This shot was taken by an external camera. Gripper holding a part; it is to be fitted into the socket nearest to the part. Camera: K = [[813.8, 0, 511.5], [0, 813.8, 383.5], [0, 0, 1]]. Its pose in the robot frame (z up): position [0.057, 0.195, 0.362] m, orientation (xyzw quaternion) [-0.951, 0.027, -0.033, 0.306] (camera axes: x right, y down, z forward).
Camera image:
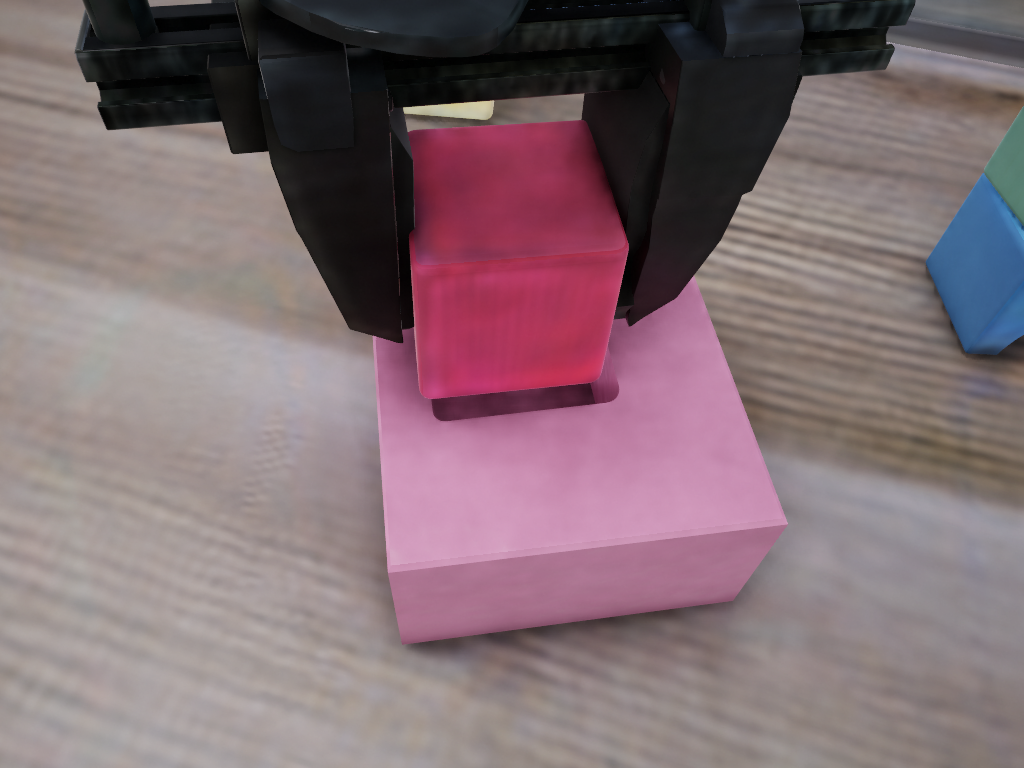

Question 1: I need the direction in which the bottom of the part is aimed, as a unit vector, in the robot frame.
[0.00, -0.03, -1.00]
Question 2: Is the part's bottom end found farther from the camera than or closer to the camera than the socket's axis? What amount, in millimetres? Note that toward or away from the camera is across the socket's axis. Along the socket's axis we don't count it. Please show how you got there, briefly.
Bottom at x=501, y=323, socket at x=515, y=335
Gap along the axis ≈ 5.5 mm
Pushed straight in, it lands at x=500, y=343
Its miss has a component of 8.9 px closer to the camera
Scale that way ≈ 4.41 px/mm
Offset = 8.9 / 4.41 = 2.0 mm
=> 2.0 mm closer
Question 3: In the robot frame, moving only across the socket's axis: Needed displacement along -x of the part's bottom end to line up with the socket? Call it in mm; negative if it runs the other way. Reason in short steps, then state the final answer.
Move right ≈ 2.6 mm, along [0.99, -0.12, 0.00]
Move farther from the camera ≈ 2.0 mm, along [0.12, 0.99, 0.00]
x: 2.6 × 0.99 + 2.0 × 0.12 = 2.8 mm
=> -2.8
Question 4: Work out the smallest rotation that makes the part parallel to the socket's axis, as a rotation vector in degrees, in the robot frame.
[1, 0, 0]
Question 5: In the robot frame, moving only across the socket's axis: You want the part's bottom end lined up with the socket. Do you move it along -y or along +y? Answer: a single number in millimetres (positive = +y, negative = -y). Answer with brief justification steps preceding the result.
Move right ≈ 2.6 mm, along [0.99, -0.12, 0.00]
Move farther from the camera ≈ 2.0 mm, along [0.12, 0.99, 0.00]
y: 2.6 × -0.12 + 2.0 × 0.99 = 1.7 mm
=> 1.7
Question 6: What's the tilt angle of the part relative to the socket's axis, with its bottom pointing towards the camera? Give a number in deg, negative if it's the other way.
1
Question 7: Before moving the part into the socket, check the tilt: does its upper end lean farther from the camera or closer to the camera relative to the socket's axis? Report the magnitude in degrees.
1° farther
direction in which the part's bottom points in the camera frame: [-0.04, 0.60, 0.80]
